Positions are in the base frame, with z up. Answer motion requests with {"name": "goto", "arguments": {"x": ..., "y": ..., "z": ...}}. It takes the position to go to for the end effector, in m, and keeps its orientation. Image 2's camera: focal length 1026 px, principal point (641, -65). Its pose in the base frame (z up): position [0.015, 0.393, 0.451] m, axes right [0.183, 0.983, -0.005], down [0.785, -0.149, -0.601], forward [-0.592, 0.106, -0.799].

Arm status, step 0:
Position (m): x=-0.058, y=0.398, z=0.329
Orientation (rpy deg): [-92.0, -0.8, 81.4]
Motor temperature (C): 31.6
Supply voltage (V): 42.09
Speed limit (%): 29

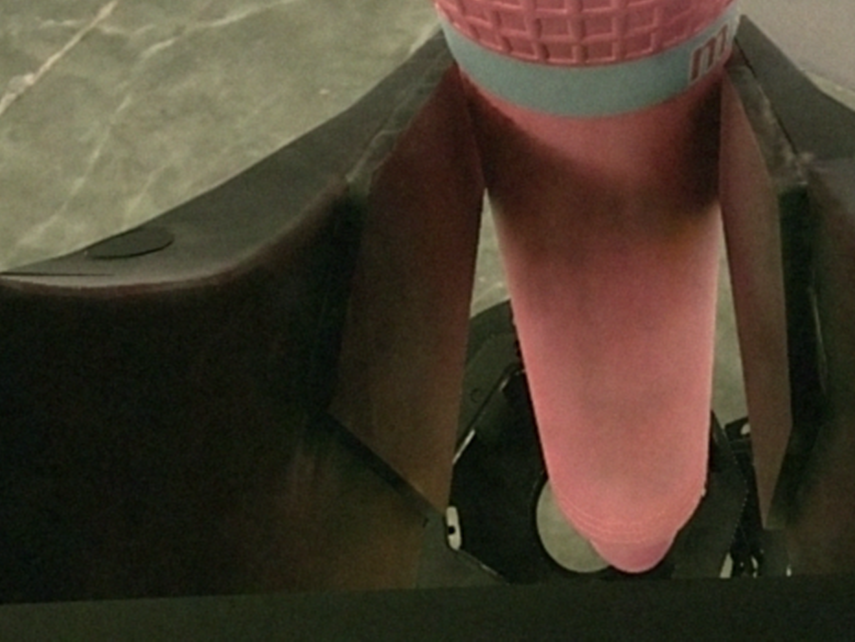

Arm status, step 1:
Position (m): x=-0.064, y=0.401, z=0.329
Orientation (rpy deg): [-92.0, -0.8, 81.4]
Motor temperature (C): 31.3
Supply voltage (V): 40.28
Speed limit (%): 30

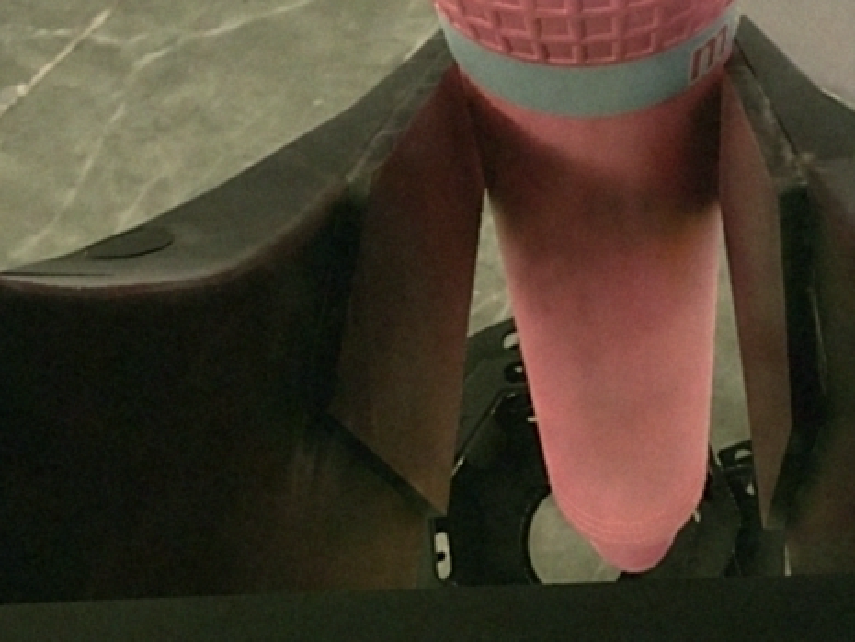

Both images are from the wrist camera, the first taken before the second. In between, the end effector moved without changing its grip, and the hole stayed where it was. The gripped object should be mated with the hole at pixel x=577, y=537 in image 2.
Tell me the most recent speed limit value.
30%
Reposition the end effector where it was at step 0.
{"name": "goto", "arguments": {"x": -0.058, "y": 0.398, "z": 0.329}}
